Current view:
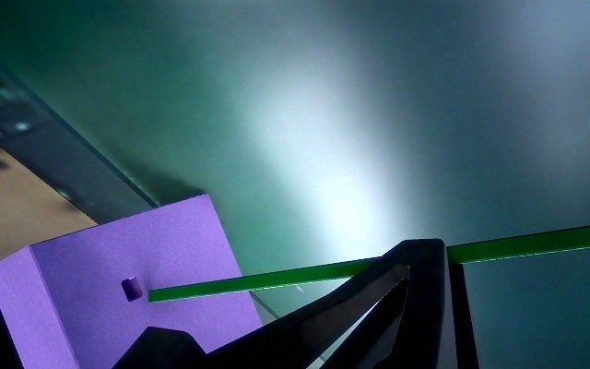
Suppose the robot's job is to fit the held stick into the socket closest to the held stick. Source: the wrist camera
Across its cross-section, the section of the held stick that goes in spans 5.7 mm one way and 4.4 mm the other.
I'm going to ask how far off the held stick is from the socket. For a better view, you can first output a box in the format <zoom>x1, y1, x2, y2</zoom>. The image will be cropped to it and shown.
<zoom>100, 240, 220, 360</zoom>
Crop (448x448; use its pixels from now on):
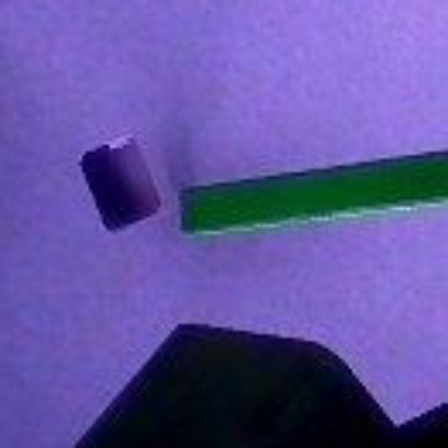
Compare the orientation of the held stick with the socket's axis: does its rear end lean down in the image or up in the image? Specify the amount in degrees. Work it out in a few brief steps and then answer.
Leading end at [193, 211]
30 mm back along its center line: [362, 187]
If it were straight, that would be at [358, 150]
The difference has a component of 36.3 px down in the image
At about 8.68 px/mm, that's 36.3 / 8.68 = 4.2 mm
Its rear end leans asin(4.2 / 30) = 8° that way, so its leading end points up in the image
=> Down, 8 degrees
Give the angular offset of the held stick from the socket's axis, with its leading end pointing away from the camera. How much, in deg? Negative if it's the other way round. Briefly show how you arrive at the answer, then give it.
Leading end at [193, 211]
30 mm back along its center line: [362, 187]
If it were straight, that would be at [358, 150]
The difference has a component of 6.6 px toward the camera
At about 6.24 px/mm, that's 6.6 / 6.24 = 1.1 mm
Its rear end leans asin(1.1 / 30) = 2° that way, so its leading end points away from the camera
=> +2
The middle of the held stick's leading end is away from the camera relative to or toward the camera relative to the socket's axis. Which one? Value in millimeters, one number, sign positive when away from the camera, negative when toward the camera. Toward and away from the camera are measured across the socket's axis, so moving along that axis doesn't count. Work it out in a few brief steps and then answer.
Leading end at [193, 211], socket at [121, 183]
Gap along the axis ≈ 3.0 mm
Pushed straight in, it lands at [178, 217]
Its miss has a component of 43.6 px away from the camera
Scale that way ≈ 6.61 px/mm
Offset = 43.6 / 6.61 = 6.6 mm
=> +6.6
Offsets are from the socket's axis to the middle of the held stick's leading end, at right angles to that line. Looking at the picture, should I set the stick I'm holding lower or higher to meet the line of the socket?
higher
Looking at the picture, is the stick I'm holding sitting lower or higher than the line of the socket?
lower
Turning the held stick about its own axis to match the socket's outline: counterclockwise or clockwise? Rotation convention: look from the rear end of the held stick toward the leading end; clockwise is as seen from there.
Counterclockwise
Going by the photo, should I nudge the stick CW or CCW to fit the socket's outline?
Nudge it 19° CCW.
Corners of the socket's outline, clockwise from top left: [76, 156], [132, 132], [164, 209], [108, 236]
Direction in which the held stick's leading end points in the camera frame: [-0.81, 0.21, 0.54]
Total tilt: 8 degrees
